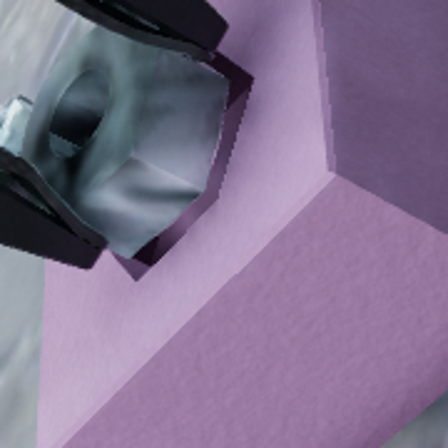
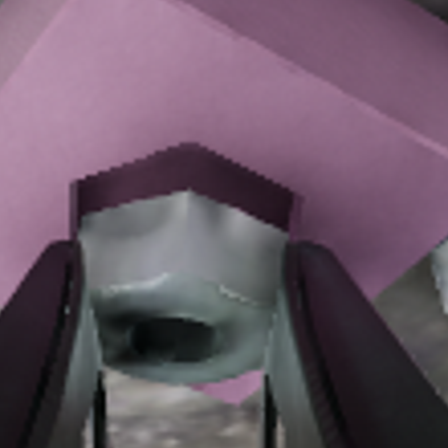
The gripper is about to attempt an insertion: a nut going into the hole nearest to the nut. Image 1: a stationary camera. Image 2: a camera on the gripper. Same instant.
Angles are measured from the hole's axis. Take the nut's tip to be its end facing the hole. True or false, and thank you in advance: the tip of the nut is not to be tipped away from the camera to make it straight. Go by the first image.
True
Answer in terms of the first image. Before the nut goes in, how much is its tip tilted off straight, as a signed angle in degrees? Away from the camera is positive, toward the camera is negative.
+8°
